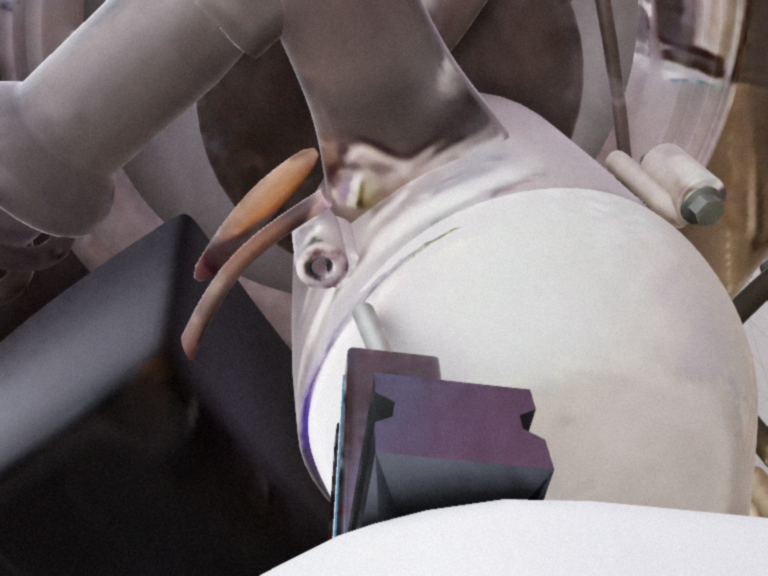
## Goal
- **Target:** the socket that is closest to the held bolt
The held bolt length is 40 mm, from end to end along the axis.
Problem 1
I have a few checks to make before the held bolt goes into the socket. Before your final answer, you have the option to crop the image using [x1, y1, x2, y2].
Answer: [300, 260, 440, 400]
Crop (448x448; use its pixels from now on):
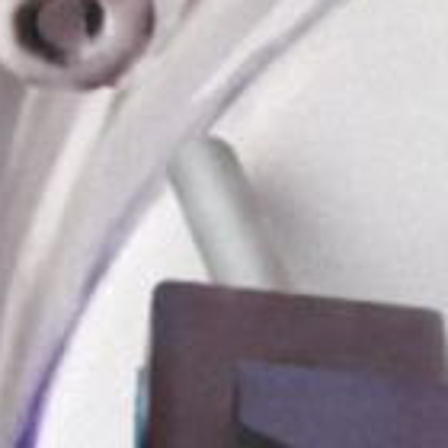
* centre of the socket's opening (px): (72, 26)
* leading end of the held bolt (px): (200, 162)
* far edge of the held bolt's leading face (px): (205, 191)
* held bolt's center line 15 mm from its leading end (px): (248, 271)
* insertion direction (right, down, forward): [-0.15, -0.55, 0.82]
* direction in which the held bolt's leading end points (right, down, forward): [-0.27, -0.53, 0.81]
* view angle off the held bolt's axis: 37°
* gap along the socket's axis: 22.0 mm
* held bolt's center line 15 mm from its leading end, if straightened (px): (225, 276)
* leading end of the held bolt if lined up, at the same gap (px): (94, 169)

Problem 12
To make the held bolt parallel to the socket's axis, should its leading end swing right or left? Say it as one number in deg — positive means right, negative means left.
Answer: 7

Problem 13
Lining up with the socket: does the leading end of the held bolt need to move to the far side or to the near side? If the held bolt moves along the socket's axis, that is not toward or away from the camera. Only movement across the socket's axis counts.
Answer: near side

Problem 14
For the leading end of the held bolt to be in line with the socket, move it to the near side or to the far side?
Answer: near side
